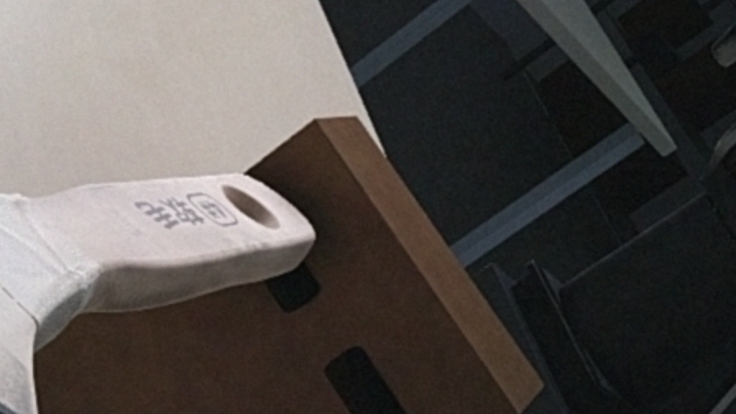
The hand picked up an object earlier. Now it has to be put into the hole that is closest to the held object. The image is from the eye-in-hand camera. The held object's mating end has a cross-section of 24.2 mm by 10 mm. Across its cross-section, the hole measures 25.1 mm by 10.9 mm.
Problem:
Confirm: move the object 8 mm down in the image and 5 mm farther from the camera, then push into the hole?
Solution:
No. Roll the object 17° clockwise, as seen from its rear end. Then make that move, and slide it straight in.
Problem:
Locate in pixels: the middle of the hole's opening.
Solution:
(274,258)
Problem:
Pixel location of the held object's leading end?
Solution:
(277,218)
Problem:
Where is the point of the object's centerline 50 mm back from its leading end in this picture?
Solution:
(184,237)
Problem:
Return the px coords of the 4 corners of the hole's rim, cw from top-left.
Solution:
(226,226), (262,199), (323,291), (286,317)
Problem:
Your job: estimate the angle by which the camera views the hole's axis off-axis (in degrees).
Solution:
22°
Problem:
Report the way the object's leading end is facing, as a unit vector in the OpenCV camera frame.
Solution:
[0.40, -0.03, 0.92]
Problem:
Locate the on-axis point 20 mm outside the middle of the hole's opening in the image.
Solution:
(241,268)
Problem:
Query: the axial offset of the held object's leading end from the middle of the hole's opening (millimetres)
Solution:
5 mm
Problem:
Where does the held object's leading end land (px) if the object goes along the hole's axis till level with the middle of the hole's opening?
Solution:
(285,216)
